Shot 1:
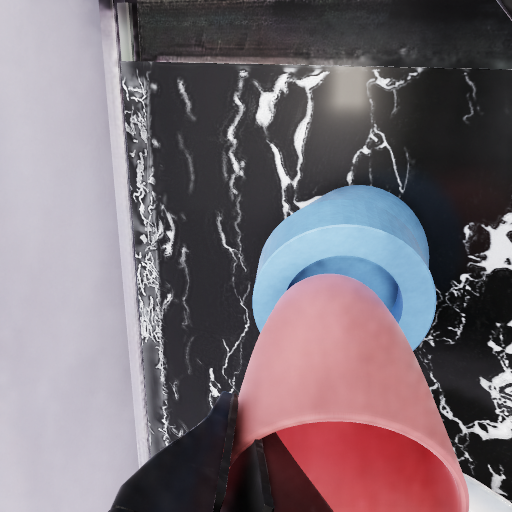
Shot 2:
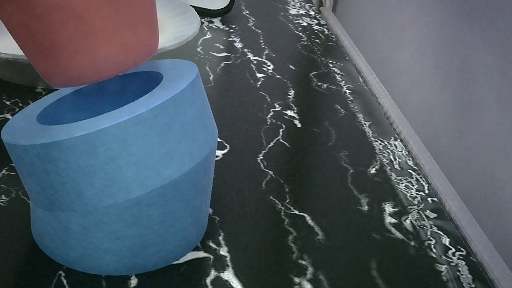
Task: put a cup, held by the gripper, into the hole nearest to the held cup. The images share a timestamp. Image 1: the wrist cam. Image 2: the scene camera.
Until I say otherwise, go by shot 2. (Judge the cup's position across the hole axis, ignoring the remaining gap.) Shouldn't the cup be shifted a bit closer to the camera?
No
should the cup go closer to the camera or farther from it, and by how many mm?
farther from the camera, 4 mm
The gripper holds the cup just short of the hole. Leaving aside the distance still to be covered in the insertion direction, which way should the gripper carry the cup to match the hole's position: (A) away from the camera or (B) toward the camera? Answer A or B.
A
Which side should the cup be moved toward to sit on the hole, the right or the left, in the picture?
left
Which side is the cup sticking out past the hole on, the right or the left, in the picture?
right
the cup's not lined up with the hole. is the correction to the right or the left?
to the left
